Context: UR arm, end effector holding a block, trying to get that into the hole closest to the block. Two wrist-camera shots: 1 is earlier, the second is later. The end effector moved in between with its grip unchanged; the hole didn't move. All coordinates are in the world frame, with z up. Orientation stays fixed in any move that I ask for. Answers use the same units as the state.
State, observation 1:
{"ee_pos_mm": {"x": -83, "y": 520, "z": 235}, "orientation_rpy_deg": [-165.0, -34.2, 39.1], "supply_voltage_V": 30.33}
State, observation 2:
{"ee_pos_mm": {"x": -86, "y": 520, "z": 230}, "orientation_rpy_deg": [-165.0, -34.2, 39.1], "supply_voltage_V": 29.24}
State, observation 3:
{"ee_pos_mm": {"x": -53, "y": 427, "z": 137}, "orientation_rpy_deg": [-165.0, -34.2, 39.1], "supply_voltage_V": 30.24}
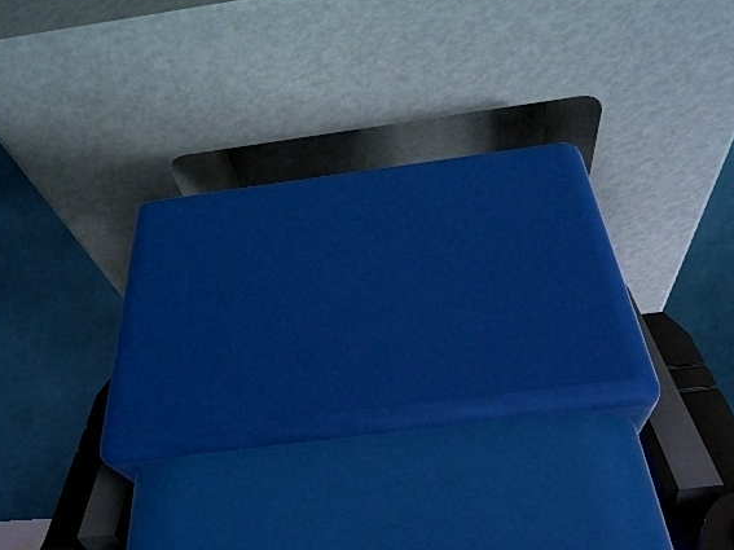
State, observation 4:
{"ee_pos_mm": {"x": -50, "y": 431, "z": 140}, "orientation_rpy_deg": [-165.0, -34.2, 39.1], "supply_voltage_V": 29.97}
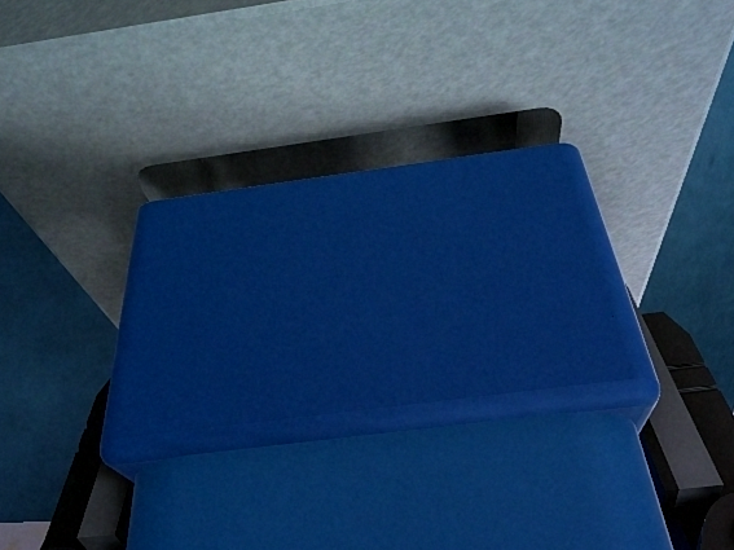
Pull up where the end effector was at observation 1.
{"x": -83, "y": 520, "z": 235}
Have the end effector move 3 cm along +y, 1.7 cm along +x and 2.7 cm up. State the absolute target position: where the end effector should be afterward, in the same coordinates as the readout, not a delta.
{"x": -33, "y": 461, "z": 167}
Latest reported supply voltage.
29.97 V
